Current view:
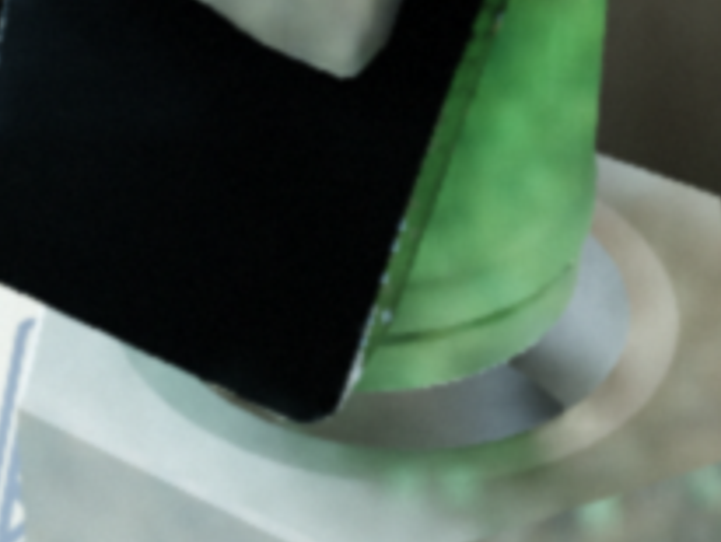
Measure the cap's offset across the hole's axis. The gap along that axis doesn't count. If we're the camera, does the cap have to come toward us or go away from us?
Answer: toward us
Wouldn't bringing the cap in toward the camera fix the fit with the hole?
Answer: Yes
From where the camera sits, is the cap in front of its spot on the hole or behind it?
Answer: behind
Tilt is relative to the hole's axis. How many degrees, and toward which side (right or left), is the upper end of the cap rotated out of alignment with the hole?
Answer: 2° to the left
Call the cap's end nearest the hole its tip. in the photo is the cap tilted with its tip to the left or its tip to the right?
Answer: right
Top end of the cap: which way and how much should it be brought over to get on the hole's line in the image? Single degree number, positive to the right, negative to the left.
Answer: 2°
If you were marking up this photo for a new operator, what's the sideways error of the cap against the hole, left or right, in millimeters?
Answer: Left, 2.1 mm
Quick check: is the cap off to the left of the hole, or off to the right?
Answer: It's off to the left.
